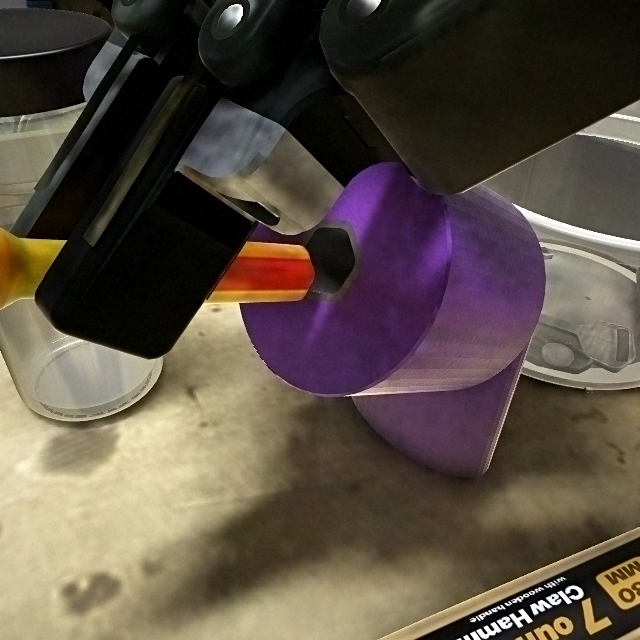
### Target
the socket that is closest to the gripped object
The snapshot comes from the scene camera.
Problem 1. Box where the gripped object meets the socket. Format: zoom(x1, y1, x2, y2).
zoom(190, 210, 370, 390)
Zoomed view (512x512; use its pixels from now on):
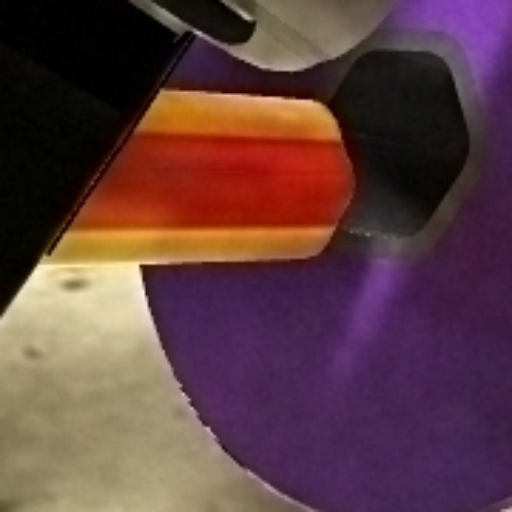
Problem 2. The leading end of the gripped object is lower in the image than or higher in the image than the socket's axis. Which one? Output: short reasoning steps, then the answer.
Leading end at [302, 177], socket at [388, 143]
Gap along the axis ≈ 3.5 mm
Pushed straight in, it lands at [335, 184]
Its miss has a component of 50.9 px toward the bottom of the picture
Scale that way ≈ 13.98 px/mm
Offset = 50.9 / 13.98 = 3.6 mm
So: lower
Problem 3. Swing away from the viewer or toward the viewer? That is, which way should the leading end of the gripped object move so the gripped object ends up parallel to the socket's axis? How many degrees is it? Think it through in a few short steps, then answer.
Leading end at [302, 177]
10 mm back along its center line: [195, 176]
If it were straight, that would be at [201, 158]
The difference has a component of 2.7 px away from the viewer
At about 10.37 px/mm, that's 2.7 / 10.37 = 0.3 mm
Its back end leans asin(0.3 / 10) = 2° that way, so its leading end points toward the viewer
So: 2 degrees away
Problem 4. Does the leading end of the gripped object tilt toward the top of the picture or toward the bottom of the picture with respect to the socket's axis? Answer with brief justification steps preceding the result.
Leading end at [302, 177]
10 mm back along its center line: [195, 176]
If it were straight, that would be at [201, 158]
The difference has a component of 18.9 px toward the bottom of the picture
At about 15.07 px/mm, that's 18.9 / 15.07 = 1.3 mm
Its back end leans asin(1.3 / 10) = 7° that way, so its leading end points toward the top of the picture
So: up
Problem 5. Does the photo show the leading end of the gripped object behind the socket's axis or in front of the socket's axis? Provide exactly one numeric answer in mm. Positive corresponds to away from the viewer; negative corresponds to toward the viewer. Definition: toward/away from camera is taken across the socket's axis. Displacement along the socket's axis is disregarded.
4.1
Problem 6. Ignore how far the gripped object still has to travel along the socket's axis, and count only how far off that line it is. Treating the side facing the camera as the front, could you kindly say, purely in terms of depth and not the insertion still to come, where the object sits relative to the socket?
Behind it
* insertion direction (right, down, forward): [0.64, 0.07, 0.76]
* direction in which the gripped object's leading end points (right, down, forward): [0.68, -0.05, 0.73]
